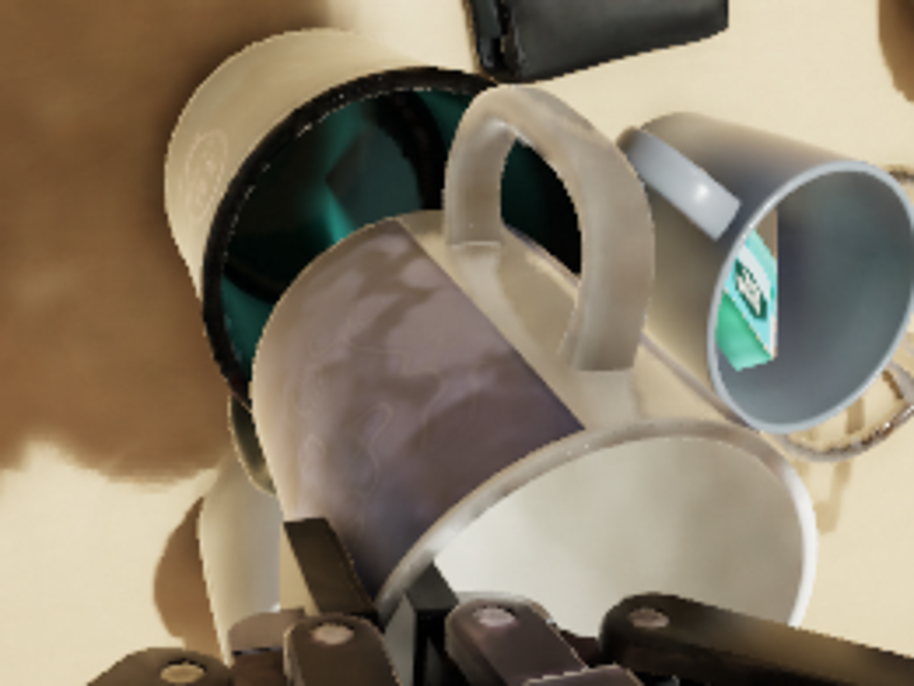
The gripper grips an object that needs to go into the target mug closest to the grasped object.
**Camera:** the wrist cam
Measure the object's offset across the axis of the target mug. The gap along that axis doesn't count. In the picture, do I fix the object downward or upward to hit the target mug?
Fix it upward in the picture.
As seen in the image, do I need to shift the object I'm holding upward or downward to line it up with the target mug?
upward
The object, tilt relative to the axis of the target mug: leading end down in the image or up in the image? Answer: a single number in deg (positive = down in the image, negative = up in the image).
-1
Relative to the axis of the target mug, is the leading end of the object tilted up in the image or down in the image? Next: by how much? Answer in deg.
1° up
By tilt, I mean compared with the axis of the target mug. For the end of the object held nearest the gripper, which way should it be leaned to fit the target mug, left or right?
right
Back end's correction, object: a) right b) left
a
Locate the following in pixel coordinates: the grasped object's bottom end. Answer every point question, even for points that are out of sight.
[421, 374]
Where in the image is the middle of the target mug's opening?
[413, 279]
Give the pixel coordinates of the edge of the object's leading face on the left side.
[250, 382]
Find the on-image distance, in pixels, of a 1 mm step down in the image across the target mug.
3.9
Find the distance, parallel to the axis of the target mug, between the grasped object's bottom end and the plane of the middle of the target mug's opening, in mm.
33.7 mm
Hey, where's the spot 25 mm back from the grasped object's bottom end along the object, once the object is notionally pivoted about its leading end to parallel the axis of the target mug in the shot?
[464, 428]
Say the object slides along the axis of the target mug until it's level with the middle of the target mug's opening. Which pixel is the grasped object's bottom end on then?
[372, 314]
